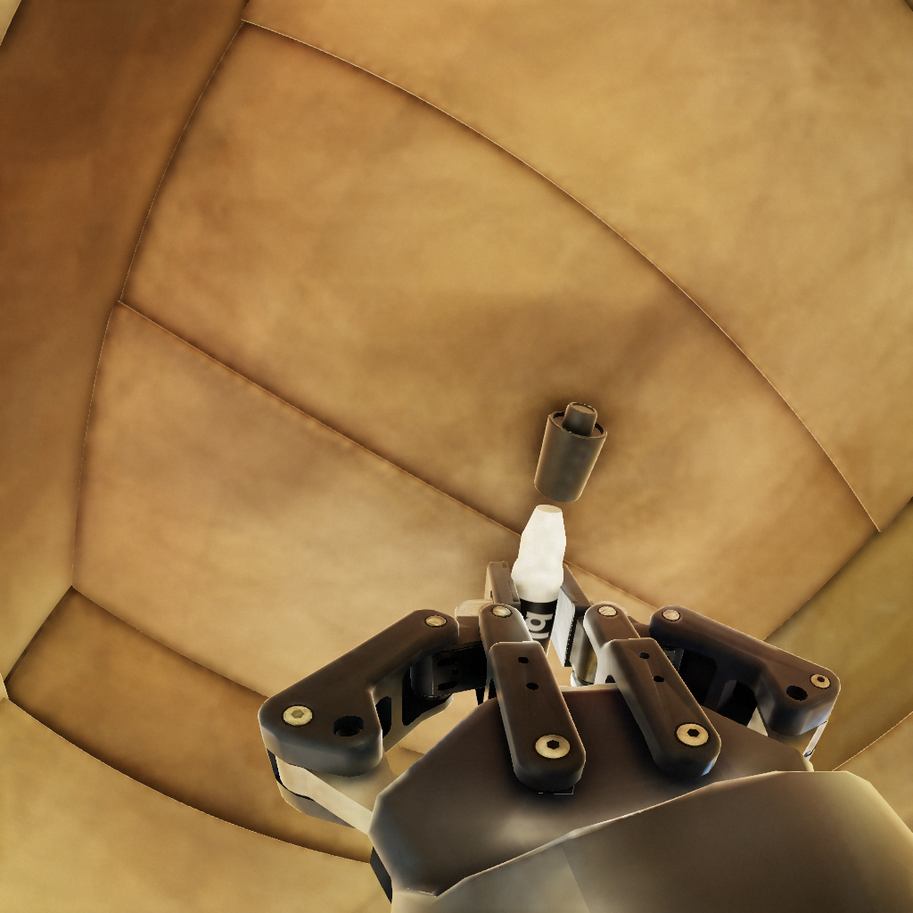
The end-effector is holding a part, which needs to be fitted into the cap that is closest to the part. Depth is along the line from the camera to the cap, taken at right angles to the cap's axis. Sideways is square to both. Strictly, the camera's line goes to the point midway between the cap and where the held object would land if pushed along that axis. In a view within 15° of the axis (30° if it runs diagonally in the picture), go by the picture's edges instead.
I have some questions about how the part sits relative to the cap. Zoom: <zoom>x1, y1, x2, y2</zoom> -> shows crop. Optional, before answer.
<zoom>410, 420, 640, 650</zoom>
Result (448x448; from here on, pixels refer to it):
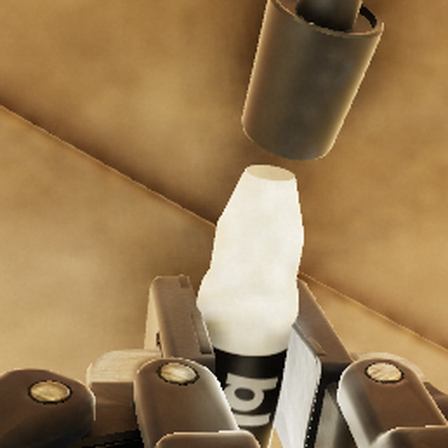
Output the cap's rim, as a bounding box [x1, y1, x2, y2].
[243, 108, 329, 159]
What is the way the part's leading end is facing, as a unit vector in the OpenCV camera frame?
[0.10, -0.97, -0.20]
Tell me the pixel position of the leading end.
[270, 172]
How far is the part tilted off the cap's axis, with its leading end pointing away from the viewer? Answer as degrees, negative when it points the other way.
15
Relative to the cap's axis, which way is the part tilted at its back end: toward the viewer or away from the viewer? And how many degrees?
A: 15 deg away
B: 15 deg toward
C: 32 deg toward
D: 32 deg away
B
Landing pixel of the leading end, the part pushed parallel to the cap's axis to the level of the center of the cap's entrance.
[279, 146]
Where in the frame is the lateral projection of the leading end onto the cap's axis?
[277, 158]
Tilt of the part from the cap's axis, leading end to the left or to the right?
Left
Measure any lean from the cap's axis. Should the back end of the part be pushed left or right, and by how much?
Left, 10°
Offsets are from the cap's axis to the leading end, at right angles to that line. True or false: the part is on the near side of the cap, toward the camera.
True
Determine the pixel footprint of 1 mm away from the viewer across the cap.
3.0
